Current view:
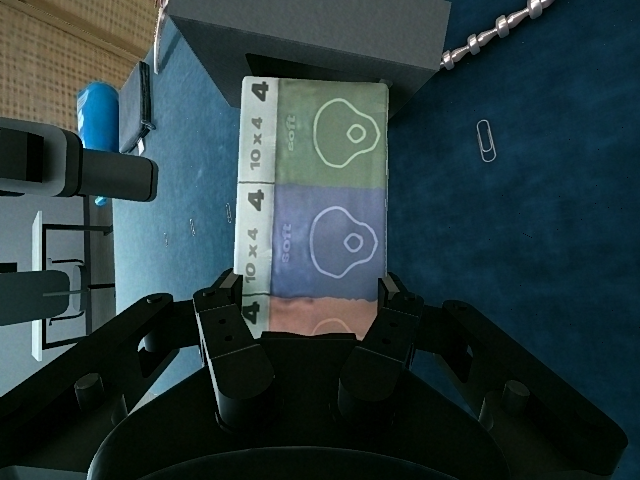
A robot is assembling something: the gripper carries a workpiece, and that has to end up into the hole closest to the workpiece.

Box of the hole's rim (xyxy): [244, 51, 394, 116]
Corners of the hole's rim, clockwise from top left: (244, 51), (394, 81), (368, 116), (259, 96)

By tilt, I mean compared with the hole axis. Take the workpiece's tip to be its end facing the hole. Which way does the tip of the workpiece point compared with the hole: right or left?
Left

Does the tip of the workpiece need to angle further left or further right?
Further right
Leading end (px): (315, 103)

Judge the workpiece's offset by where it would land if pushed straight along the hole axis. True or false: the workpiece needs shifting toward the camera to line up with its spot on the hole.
False

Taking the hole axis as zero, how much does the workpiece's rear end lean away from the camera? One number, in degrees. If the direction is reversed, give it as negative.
-9

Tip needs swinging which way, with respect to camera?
Toward the camera.
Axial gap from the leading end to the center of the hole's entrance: 9.7 mm

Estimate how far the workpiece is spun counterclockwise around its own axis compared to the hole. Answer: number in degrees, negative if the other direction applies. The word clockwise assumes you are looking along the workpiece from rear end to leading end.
4

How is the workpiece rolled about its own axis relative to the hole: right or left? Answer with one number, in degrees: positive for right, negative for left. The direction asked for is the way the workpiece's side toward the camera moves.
-4
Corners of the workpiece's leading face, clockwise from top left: (243, 73), (388, 80), (368, 125), (261, 120)
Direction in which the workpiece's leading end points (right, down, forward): [0.03, -1.00, 0.04]
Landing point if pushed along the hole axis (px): (317, 86)
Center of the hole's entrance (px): (317, 90)
